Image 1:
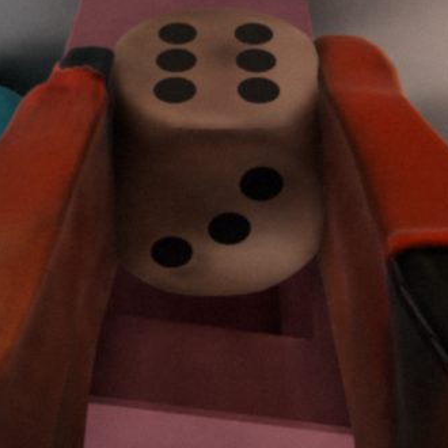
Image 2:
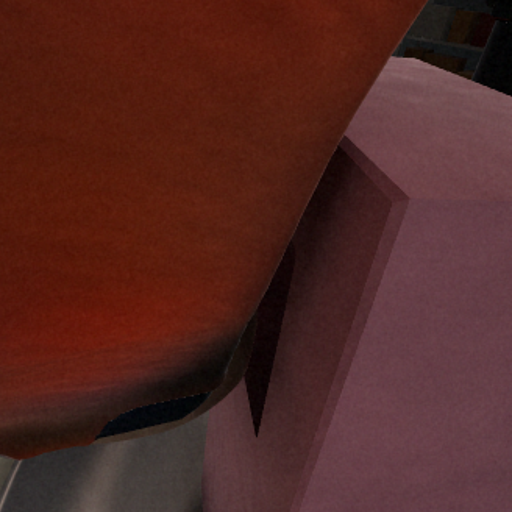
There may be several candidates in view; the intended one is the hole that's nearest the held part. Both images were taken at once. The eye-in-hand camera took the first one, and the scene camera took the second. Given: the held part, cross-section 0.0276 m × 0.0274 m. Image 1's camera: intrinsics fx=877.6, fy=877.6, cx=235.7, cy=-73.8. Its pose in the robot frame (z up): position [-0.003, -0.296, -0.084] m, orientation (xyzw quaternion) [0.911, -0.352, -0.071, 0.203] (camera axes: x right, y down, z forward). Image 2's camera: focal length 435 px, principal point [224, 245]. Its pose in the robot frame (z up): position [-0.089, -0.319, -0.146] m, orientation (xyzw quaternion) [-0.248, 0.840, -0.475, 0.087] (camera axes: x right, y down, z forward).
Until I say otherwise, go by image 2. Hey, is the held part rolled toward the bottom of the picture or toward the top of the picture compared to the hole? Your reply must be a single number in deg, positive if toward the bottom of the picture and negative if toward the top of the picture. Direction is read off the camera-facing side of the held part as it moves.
-2
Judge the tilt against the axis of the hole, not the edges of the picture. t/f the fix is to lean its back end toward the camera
false
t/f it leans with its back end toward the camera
true
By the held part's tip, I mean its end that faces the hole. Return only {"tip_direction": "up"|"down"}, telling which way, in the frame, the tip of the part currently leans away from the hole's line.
{"tip_direction": "up"}
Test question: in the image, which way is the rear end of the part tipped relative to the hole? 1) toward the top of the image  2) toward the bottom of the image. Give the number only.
2
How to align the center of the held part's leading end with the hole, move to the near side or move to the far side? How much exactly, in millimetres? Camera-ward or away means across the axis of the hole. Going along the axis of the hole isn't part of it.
0.1 mm to the near side
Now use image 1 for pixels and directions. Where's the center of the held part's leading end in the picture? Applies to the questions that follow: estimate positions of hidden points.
[212, 221]
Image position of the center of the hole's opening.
[206, 240]
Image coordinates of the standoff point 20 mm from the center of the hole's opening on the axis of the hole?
[231, 133]
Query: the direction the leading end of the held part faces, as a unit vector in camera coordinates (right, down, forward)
[-0.03, 0.89, 0.45]
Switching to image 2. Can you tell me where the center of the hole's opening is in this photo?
[251, 280]
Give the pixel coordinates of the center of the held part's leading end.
[223, 278]
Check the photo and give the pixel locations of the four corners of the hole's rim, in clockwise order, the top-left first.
[246, 141], [297, 253], [256, 441], [228, 294]
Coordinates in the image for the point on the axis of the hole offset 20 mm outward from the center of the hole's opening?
[107, 281]
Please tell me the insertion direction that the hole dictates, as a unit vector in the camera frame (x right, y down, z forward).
[0.99, 0.01, 0.15]
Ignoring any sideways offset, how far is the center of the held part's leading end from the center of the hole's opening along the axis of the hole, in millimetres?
4.0 mm
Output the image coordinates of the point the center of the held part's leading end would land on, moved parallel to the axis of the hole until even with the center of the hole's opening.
[250, 278]
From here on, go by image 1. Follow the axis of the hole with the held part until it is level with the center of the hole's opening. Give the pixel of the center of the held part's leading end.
[208, 241]
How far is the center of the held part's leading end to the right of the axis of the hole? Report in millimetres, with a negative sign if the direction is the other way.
0.3
